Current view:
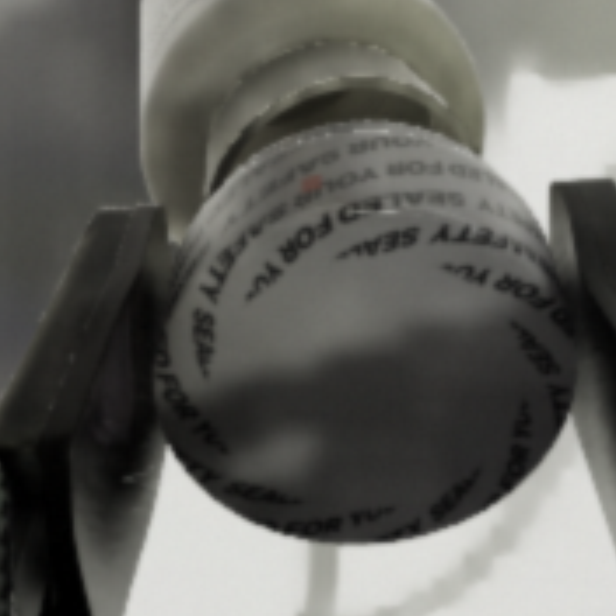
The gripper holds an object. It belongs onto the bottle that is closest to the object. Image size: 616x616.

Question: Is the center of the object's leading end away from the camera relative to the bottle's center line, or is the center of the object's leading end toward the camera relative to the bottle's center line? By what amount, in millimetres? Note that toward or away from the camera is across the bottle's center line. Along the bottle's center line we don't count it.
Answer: 2.8 mm away
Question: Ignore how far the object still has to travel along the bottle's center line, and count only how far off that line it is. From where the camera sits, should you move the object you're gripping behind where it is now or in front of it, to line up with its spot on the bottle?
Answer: In front
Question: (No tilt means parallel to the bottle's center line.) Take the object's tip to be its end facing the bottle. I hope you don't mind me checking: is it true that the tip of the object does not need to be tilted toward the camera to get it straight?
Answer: Yes
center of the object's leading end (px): (364, 270)
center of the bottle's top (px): (350, 213)
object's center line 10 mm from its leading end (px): (366, 334)
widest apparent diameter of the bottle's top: 293 px
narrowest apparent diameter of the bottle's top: 255 px
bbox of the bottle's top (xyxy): [204, 78, 488, 343]
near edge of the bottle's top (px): (301, 88)
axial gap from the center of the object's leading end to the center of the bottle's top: 7.3 mm
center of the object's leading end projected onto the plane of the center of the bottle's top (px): (351, 236)
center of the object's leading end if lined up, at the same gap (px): (363, 245)
